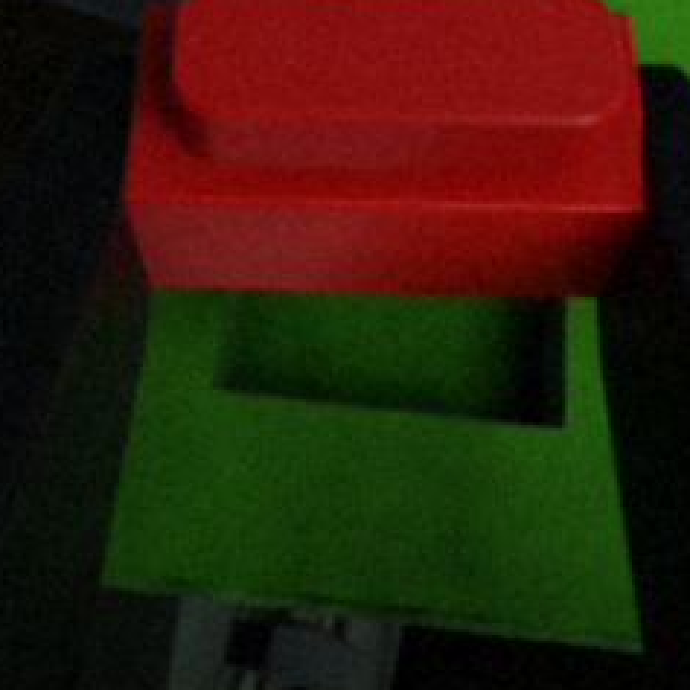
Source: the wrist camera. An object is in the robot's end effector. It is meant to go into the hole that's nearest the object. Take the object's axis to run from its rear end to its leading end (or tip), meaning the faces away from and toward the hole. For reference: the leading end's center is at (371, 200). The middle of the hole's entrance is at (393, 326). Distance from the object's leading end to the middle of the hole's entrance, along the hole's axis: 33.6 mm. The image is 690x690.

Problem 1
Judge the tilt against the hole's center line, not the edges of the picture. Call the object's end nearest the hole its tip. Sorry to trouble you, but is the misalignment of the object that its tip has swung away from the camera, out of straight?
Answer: No

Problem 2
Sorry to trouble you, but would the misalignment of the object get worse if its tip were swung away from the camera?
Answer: No

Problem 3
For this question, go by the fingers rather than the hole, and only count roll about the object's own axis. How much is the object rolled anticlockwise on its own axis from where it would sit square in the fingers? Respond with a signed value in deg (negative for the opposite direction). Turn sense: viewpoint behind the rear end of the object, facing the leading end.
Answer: 1

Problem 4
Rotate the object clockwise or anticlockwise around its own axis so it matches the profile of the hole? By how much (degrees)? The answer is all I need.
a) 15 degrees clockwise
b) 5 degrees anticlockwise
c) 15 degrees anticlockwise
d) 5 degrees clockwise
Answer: d

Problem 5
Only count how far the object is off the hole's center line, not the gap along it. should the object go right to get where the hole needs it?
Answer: yes

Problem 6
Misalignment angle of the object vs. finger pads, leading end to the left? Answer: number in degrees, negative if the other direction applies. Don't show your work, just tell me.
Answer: 1

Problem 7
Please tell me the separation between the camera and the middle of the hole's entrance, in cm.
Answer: 12.0 cm

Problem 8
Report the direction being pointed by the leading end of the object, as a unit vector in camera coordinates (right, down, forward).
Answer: [0.00, 0.51, 0.86]

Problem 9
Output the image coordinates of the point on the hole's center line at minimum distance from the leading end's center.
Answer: (419, 207)

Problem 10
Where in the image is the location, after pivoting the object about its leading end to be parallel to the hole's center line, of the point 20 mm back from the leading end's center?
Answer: (385, 80)

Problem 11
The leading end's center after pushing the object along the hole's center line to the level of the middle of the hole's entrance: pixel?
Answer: (357, 319)

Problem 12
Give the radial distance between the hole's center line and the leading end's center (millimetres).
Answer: 3.6 mm
